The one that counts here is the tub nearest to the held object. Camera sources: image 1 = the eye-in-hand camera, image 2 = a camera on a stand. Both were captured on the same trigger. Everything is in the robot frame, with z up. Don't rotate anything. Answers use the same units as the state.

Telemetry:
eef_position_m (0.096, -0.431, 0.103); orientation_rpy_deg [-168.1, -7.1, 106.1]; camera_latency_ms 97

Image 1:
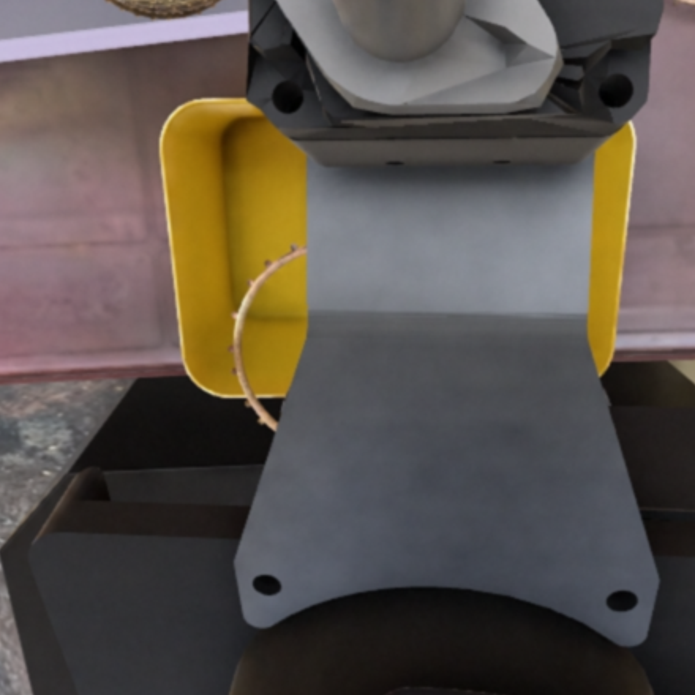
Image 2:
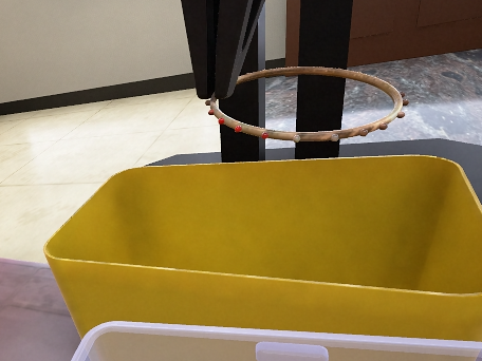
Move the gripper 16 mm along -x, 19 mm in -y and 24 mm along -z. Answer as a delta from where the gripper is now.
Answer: (-0.016, -0.019, -0.024)
